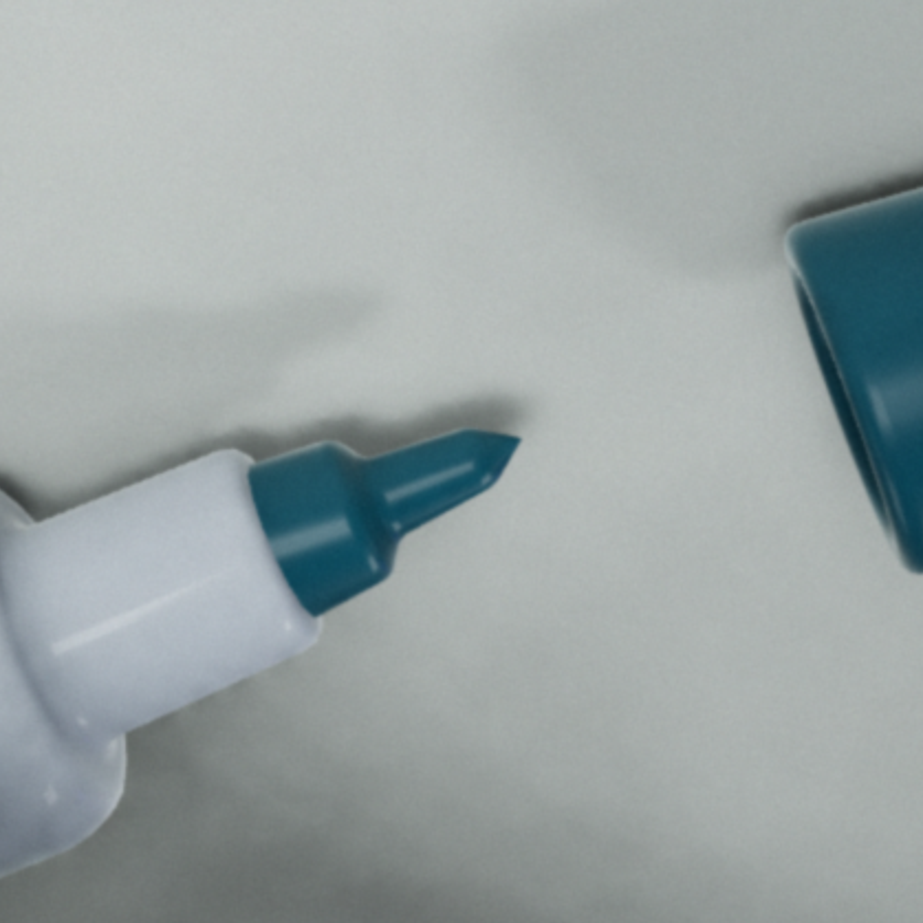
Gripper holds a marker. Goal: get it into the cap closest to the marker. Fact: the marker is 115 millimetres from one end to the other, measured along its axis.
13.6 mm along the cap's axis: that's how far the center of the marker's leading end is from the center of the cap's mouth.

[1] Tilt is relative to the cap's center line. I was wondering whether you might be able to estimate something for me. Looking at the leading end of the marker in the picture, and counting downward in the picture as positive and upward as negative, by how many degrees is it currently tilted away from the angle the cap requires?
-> -5°

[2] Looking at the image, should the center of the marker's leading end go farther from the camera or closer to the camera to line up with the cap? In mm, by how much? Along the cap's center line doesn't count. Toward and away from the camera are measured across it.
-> 2 mm closer
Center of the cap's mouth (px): [840, 403]
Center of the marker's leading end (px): [522, 438]
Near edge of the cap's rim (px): [848, 402]
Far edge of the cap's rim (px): [833, 403]
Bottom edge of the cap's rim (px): [886, 531]
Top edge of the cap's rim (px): [794, 277]
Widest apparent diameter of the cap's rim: 269 px
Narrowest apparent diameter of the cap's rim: 14 px
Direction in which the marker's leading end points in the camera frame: [0.89, -0.41, -0.21]
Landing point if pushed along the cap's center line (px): [816, 342]
